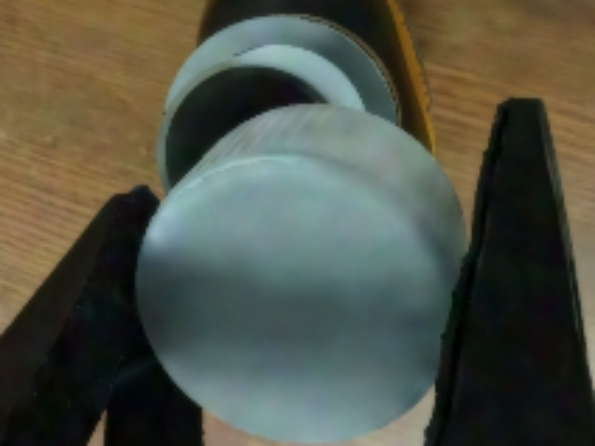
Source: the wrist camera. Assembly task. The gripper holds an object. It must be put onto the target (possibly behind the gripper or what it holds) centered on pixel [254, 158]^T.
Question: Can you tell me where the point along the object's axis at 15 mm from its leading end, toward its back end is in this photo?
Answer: (291, 306)
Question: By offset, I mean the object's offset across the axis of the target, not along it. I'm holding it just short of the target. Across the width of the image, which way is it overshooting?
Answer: To the right.
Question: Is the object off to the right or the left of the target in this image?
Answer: The right
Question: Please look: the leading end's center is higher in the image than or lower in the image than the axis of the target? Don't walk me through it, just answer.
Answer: Lower
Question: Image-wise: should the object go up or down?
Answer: Up
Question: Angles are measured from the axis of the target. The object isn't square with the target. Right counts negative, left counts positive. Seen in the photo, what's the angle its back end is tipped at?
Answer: 3°
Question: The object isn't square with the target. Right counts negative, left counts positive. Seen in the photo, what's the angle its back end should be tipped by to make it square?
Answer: -3°
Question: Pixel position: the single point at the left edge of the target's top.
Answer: (155, 154)
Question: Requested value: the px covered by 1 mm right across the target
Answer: 9.1
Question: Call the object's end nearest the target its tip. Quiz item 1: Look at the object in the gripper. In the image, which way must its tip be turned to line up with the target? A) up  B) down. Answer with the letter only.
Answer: B
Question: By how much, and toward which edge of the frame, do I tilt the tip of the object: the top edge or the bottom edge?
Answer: 7° toward the bottom edge
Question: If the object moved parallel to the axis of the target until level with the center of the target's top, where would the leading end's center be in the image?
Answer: (327, 232)
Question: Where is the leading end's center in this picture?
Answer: (322, 242)
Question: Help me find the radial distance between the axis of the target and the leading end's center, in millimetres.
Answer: 11.2 mm
